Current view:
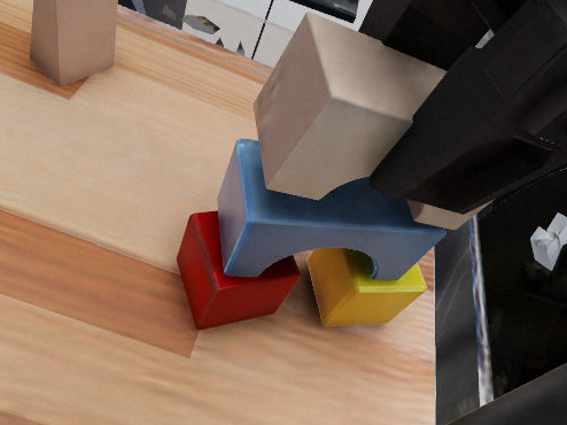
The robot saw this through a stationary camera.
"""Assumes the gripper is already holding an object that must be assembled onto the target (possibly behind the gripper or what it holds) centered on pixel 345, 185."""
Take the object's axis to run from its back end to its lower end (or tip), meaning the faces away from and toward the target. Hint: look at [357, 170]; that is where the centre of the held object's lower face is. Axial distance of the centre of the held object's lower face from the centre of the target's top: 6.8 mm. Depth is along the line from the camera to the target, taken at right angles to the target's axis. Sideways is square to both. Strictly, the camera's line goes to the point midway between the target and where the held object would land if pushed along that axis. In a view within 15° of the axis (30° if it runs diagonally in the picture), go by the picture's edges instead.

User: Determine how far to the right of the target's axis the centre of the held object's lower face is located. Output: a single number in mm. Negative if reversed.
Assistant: 0.5

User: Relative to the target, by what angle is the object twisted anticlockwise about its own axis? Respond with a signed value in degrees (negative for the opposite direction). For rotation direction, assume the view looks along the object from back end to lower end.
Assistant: -1

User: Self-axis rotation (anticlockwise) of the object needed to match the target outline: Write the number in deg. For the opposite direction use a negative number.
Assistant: 1
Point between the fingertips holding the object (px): [385, 145]
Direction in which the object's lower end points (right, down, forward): [-0.45, 0.57, 0.69]
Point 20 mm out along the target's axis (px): [377, 136]
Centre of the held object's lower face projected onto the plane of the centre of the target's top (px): [347, 185]
